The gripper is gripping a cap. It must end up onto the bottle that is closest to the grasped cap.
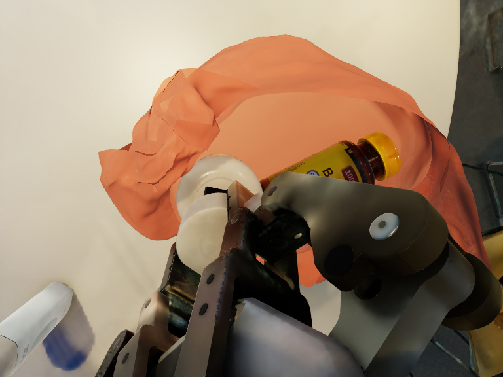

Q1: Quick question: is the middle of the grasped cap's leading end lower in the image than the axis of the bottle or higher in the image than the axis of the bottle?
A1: lower
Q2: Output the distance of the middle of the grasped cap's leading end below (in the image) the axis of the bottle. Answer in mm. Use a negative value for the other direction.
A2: 7.2
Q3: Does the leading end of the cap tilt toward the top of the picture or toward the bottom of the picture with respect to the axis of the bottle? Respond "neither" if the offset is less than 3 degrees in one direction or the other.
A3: up
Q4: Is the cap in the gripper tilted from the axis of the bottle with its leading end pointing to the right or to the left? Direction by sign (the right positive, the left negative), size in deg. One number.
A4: 0
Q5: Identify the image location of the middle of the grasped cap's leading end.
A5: (219, 226)
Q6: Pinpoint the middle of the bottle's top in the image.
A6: (220, 207)
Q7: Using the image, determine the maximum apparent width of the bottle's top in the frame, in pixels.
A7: 55 px
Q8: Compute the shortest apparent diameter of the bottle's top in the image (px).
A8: 53 px
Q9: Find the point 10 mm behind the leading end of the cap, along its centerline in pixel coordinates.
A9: (218, 235)
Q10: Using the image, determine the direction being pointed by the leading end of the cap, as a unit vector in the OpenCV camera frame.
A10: [-0.09, -0.38, 0.92]
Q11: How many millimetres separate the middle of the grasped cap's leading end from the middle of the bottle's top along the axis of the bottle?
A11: Can't tell exactly when looking along the axis: probably 9 to 27 mm. A side view would help.
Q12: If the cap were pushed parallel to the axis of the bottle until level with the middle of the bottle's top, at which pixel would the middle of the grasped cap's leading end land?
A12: (219, 220)
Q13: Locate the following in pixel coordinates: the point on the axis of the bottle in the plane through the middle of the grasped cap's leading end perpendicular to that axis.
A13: (219, 212)
